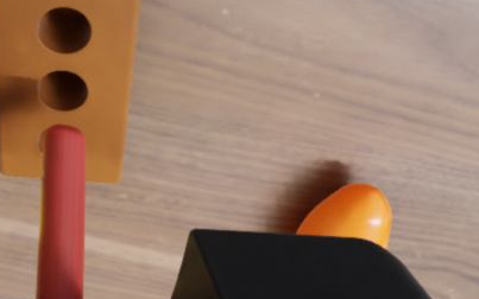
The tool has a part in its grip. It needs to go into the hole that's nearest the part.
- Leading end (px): (64, 128)
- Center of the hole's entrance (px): (62, 91)
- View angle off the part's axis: 60.5°
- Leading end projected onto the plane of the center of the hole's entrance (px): (67, 92)
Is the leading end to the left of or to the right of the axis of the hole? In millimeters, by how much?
Right, 2.2 mm
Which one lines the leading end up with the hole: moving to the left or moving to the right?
Left
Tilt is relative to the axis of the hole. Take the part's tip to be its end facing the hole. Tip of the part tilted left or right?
Right
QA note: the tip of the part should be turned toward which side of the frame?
Left
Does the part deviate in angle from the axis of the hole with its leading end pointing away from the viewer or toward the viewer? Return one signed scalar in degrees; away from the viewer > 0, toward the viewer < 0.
-19.7
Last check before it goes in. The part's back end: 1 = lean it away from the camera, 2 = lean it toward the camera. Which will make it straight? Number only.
2
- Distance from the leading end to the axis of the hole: 2.2 mm
